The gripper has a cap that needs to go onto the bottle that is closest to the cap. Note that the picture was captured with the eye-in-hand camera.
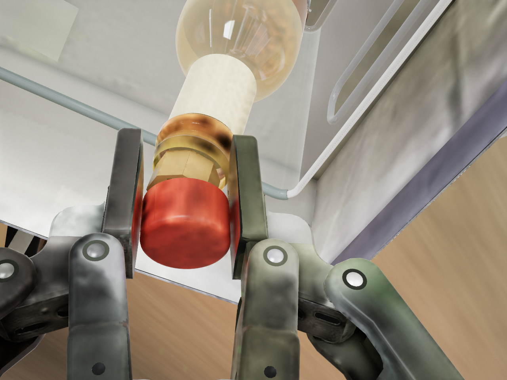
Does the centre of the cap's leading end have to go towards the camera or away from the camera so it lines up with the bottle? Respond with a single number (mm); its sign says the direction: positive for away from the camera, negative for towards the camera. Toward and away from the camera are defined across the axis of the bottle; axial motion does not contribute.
2.2

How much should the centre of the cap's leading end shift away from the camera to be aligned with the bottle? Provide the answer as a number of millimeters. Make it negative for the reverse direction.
2.2

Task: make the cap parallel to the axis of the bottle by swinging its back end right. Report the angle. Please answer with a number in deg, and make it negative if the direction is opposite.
-13

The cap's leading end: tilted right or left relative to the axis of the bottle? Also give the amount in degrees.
13 degrees left

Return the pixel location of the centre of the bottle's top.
[179, 197]

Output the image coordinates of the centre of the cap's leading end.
[186, 205]

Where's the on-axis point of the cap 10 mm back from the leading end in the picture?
[185, 234]

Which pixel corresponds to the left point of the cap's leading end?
[142, 199]

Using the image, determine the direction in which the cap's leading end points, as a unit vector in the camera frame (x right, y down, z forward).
[-0.04, -0.77, 0.63]

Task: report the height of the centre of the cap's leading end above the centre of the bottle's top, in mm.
3.8

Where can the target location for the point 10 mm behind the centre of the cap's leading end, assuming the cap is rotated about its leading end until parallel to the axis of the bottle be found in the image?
[176, 233]

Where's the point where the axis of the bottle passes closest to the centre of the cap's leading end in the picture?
[176, 207]

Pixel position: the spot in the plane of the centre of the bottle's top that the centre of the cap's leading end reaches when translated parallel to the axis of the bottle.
[189, 195]

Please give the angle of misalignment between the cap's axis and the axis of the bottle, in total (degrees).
13

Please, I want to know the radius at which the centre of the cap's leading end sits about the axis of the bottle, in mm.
3.2
